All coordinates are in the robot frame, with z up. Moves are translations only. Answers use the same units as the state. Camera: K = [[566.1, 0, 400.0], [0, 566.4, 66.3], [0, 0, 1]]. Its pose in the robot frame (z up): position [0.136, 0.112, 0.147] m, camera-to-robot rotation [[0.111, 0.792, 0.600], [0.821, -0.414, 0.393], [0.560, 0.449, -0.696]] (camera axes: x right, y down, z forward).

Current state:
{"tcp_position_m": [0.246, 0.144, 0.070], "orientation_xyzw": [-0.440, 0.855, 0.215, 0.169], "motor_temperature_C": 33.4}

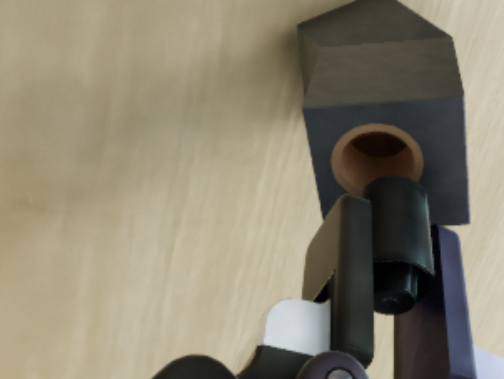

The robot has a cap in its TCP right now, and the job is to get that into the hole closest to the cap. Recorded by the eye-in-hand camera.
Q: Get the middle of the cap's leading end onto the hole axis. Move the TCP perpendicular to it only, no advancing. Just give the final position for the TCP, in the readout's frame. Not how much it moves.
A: [0.240, 0.142, 0.067]

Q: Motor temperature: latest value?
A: 33.4 C

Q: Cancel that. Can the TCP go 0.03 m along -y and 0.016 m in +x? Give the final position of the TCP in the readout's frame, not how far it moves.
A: [0.262, 0.114, 0.070]
